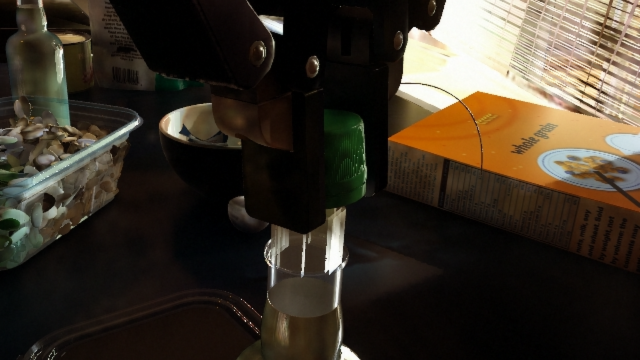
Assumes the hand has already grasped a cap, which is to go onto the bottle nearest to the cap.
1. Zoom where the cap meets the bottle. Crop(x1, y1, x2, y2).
crop(220, 100, 410, 290)
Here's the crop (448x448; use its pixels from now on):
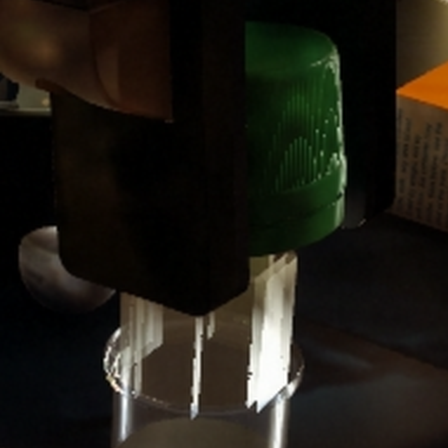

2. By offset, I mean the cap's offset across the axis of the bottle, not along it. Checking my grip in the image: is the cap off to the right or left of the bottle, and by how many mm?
Right, 3.2 mm

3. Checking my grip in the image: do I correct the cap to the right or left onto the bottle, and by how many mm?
Left, 3.2 mm

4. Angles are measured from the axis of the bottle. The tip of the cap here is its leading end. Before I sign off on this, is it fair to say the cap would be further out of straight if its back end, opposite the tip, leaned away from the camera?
Yes

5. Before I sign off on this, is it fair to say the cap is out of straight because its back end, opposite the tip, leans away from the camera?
Yes

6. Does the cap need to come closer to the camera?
Yes.

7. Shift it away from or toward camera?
Toward

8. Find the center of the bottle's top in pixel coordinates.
(209, 247)

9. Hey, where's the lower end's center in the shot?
(238, 218)

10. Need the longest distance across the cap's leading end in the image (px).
211 px

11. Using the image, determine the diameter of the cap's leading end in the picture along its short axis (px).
78 px

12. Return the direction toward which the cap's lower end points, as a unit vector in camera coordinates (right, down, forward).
[0.07, 0.93, 0.35]

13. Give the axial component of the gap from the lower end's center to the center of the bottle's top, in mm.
3.5 mm

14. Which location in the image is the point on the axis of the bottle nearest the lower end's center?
(211, 220)

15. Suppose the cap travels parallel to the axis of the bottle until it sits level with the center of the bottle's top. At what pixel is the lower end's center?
(237, 245)
